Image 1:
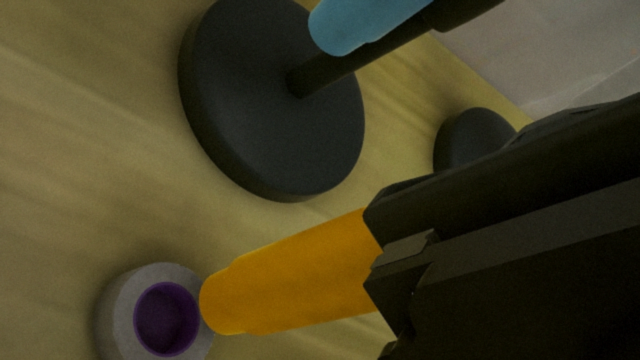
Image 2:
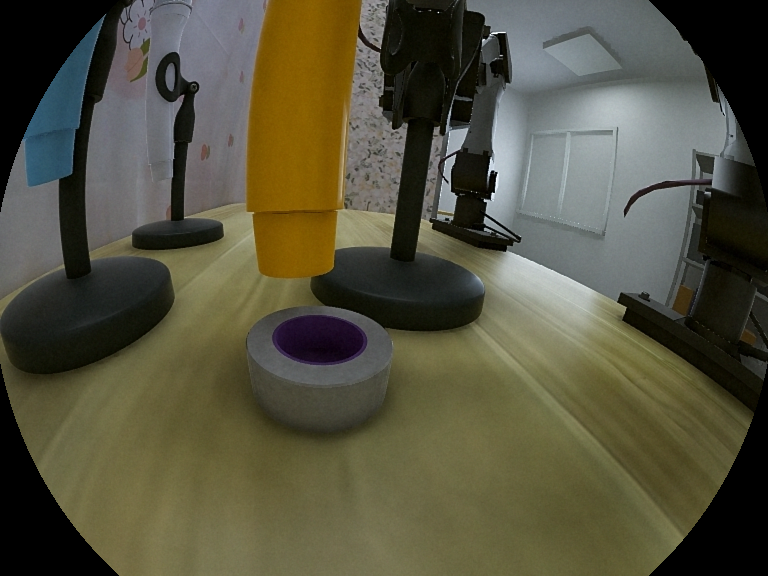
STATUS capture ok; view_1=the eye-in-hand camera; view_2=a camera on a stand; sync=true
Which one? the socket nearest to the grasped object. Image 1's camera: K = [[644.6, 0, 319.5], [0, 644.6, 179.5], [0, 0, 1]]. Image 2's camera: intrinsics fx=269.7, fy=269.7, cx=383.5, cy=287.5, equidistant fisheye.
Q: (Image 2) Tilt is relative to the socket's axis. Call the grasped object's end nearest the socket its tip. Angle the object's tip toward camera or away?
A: away
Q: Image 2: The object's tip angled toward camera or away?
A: toward
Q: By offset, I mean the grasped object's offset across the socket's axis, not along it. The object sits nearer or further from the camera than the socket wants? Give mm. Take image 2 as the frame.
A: Further, 13 mm.
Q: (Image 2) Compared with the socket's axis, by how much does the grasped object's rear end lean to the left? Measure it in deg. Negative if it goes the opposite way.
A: 5
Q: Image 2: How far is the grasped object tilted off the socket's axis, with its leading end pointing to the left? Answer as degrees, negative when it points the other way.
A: -5
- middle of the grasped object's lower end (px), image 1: (223, 303)
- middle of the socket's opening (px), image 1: (167, 318)
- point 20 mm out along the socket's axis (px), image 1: (194, 312)
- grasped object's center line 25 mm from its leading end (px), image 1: (266, 290)
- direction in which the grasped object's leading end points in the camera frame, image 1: [-0.72, 0.31, 0.63]
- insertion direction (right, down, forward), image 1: [-0.66, 0.26, 0.70]
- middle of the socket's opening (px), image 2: (319, 336)
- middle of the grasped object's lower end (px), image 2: (296, 268)
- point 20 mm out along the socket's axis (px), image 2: (323, 273)
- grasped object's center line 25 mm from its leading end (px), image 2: (295, 189)
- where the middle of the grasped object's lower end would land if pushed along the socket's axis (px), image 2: (295, 315)
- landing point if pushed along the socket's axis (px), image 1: (200, 308)
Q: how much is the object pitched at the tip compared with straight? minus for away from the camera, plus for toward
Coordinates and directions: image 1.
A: +5°
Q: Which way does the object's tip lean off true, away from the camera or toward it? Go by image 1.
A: Toward
